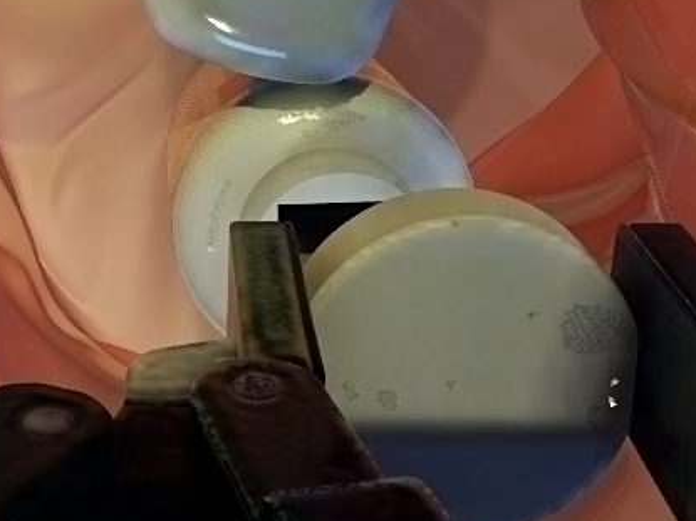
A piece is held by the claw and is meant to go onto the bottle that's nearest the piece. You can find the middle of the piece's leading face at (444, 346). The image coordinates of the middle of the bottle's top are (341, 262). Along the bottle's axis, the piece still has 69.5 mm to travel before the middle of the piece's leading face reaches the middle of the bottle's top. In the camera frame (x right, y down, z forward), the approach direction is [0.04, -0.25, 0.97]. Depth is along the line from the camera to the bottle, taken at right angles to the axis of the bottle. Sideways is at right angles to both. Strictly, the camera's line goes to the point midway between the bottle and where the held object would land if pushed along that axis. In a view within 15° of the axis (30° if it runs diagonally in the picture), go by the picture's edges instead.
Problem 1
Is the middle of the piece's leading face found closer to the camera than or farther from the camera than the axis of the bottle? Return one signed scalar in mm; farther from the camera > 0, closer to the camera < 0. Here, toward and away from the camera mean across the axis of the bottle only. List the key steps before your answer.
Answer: Leading end at (444, 346), bottle at (341, 262)
Gap along the axis ≈ 69.5 mm
Pushed straight on, it lands at (357, 200)
Its miss has a component of 48.8 px closer to the camera
Scale that way ≈ 5.74 px/mm
Offset = 48.8 / 5.74 = 8.5 mm
So: -8.5

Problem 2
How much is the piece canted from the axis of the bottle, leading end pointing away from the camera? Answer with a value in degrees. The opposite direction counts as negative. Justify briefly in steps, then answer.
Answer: Leading end at (444, 346)
10 mm back along its center line: (461, 381)
If it were straight, that would be at (462, 378)
The difference has a component of 2.2 px farther from the camera
At about 8.32 px/mm, that's 2.2 / 8.32 = 0.3 mm
Its back end leans asin(0.3 / 10) = 2° that way, so its leading end points closer to the camera
So: -2

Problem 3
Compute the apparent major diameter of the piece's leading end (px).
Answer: 338 px

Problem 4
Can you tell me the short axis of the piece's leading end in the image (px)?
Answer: 305 px

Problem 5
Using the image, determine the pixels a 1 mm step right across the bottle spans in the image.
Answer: 6.0

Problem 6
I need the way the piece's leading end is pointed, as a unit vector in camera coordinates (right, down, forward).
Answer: [0.05, -0.28, 0.96]

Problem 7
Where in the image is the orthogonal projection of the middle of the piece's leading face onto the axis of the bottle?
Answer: (419, 432)
